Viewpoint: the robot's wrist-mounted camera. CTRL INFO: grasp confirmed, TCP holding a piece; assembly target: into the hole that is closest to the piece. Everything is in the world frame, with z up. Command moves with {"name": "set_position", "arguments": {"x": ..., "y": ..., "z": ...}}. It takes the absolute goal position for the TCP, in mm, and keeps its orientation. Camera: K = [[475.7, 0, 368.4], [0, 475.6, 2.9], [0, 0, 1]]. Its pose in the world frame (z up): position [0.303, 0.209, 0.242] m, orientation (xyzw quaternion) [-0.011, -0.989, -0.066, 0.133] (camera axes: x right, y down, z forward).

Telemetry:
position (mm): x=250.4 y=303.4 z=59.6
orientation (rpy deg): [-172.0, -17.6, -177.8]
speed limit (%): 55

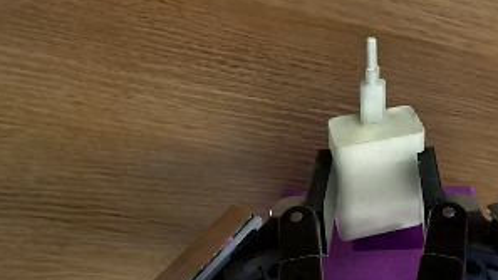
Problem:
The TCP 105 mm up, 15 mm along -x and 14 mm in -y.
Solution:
{"name": "set_position", "arguments": {"x": 235.4, "y": 289.4, "z": 164.6}}

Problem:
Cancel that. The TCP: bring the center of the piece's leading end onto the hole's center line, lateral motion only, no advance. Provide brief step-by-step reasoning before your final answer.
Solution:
Now at x=250.4 y=303.4 z=59.6
Move by x=-7.1 y=-0.1 z=0.4
x: 250.4 - 7.1 = 243.3
y: 303.4 - 0.1 = 303.3
z: 59.6 + 0.4 = 60.0
Answer: {"name": "set_position", "arguments": {"x": 243.3, "y": 303.3, "z": 60.0}}
